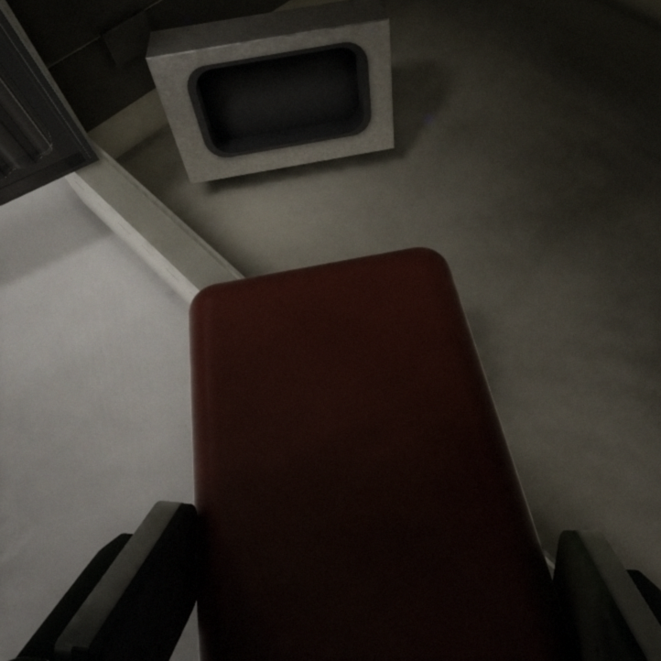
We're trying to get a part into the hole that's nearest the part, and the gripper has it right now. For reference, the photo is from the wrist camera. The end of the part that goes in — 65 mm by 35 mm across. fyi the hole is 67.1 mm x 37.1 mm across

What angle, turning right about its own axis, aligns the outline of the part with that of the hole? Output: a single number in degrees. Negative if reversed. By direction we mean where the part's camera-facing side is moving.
1

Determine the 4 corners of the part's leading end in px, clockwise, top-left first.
(196, 281), (430, 239), (424, 297), (226, 334)

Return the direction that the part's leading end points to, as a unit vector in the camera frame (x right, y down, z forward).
[-0.17, -0.85, 0.50]

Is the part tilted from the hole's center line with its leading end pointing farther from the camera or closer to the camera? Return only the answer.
closer

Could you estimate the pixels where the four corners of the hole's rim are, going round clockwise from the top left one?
(190, 72), (358, 44), (365, 130), (215, 156)

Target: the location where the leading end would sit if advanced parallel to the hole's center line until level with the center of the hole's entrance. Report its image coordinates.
(281, 92)

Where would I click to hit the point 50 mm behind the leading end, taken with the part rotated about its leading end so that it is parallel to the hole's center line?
(353, 459)

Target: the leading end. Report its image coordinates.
(320, 290)

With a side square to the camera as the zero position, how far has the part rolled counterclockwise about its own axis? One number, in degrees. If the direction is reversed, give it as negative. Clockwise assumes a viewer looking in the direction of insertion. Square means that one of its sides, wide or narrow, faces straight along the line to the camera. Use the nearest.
1

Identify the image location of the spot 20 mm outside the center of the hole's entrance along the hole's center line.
(288, 126)

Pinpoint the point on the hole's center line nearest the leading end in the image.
(322, 302)

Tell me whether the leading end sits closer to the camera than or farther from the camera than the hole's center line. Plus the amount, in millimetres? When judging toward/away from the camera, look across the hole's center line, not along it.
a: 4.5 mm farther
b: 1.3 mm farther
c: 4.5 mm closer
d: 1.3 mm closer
c

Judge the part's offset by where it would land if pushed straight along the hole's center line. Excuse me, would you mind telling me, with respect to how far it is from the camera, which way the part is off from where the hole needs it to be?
Too near the camera
